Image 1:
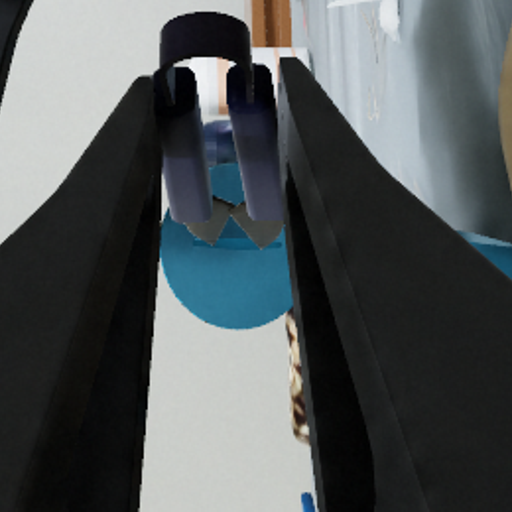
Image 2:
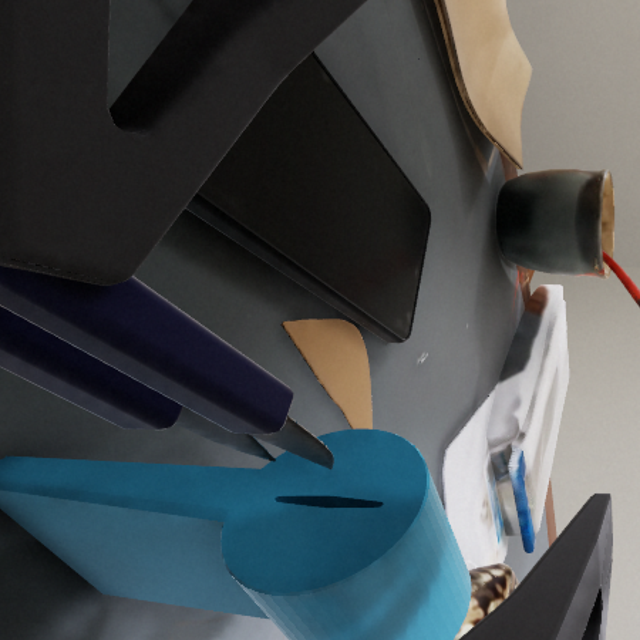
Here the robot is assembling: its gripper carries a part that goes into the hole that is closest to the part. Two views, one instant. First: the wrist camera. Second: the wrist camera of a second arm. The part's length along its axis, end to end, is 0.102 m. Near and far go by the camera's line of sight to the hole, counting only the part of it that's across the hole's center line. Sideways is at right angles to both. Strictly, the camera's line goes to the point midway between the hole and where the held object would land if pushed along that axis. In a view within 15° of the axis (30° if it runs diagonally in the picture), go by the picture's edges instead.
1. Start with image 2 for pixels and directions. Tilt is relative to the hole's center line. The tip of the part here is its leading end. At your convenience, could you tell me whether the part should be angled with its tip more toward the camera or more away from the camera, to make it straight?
Toward

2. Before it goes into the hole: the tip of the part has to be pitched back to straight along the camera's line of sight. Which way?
Toward the lens

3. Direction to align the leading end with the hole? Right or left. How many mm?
0.4 mm right

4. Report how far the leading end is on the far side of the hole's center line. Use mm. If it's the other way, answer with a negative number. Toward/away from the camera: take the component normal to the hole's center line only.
-0.6
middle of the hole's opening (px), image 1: [237, 244]
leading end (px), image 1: [237, 247]
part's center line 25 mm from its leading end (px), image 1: [232, 215]
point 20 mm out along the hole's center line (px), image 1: [238, 253]
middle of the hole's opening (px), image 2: [328, 501]
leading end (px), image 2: [304, 464]
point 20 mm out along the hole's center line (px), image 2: [294, 444]
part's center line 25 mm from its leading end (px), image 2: [237, 424]
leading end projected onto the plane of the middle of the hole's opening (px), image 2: [328, 504]
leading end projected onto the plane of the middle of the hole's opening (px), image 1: [236, 241]

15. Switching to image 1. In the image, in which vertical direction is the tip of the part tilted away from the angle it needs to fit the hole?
Down

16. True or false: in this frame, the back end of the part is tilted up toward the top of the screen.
True

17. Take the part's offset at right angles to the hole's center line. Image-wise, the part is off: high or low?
High

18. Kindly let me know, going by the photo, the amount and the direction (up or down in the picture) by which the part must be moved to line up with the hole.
Down, 0.7 mm
